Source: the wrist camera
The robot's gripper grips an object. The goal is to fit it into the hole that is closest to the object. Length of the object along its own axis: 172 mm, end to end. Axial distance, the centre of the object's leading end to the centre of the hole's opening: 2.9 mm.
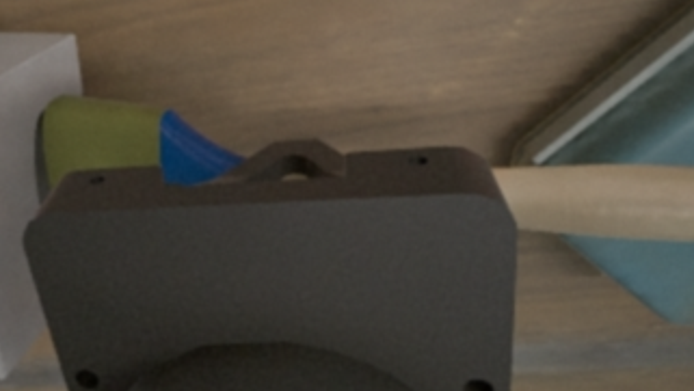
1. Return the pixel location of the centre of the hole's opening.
(61, 183)

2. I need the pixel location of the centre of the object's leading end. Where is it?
(73, 175)

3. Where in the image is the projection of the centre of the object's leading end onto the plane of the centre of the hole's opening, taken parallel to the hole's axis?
(65, 174)

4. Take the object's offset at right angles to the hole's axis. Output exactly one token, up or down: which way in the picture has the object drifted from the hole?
up

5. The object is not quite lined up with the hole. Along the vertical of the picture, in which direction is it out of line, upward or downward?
Upward

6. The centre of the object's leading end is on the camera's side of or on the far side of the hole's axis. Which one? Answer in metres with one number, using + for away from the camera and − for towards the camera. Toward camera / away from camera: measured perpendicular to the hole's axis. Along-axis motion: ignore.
0.002

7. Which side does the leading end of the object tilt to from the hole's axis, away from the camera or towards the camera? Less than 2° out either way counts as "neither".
away

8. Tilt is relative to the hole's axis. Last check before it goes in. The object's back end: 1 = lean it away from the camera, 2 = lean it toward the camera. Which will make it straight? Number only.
1

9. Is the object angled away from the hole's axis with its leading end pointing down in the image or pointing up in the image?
down

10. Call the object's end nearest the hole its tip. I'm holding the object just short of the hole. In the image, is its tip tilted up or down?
Down
